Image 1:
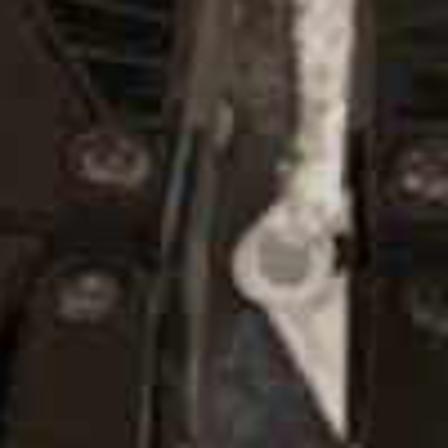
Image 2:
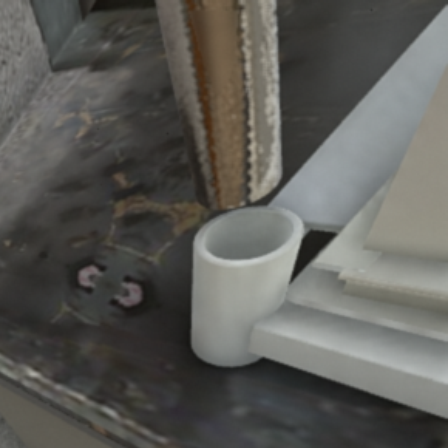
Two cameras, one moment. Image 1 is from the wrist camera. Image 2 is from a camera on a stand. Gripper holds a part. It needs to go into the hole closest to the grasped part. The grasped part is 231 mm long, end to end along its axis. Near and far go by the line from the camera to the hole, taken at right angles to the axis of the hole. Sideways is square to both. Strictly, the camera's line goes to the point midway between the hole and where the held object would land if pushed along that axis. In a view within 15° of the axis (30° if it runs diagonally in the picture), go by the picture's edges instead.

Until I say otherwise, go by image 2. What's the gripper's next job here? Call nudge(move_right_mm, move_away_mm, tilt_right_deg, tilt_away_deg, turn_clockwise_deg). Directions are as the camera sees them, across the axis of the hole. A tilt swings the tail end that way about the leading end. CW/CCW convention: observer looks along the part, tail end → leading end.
nudge(2.9, -8.3, 7, 1, 0)
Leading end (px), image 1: (303, 211)
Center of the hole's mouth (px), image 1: (290, 252)
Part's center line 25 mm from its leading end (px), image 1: (302, 195)
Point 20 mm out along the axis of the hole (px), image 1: (299, 248)
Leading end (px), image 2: (236, 185)
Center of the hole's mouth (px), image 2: (245, 234)
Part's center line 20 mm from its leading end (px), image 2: (228, 118)
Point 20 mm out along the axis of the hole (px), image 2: (254, 171)
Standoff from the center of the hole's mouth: 9.2 mm
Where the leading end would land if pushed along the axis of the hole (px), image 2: (233, 212)
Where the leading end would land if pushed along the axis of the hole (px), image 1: (299, 215)
